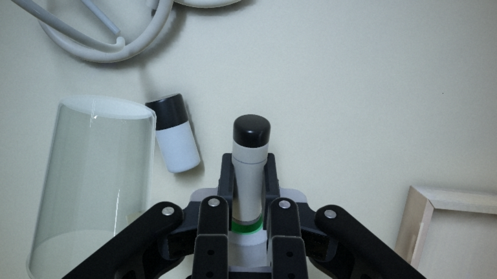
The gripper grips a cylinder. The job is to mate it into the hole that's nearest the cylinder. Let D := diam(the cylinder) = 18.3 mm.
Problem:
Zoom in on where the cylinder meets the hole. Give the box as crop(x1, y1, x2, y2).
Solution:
crop(150, 89, 340, 279)
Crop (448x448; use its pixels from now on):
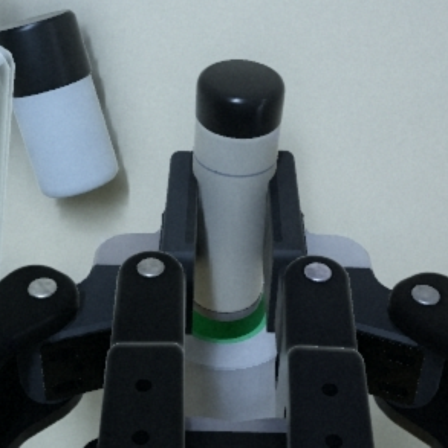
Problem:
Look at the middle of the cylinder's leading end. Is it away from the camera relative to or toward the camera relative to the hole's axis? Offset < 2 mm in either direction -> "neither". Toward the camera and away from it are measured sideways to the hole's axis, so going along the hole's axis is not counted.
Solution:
Toward
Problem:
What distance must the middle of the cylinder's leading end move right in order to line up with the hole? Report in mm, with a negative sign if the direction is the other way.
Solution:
0
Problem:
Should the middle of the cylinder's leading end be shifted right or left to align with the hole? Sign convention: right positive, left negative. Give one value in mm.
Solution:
0
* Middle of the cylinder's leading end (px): x=223, y=294
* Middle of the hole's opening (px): x=221, y=307
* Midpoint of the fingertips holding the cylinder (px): x=230, y=186
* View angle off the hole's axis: 46 deg
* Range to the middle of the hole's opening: 21.6 cm
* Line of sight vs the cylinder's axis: 46 deg
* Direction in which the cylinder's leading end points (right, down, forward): [-0.07, 0.84, 0.53]
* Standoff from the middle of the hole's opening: 9 mm
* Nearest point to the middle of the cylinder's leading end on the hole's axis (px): x=223, y=281
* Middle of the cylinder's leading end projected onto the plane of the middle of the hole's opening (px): x=221, y=320
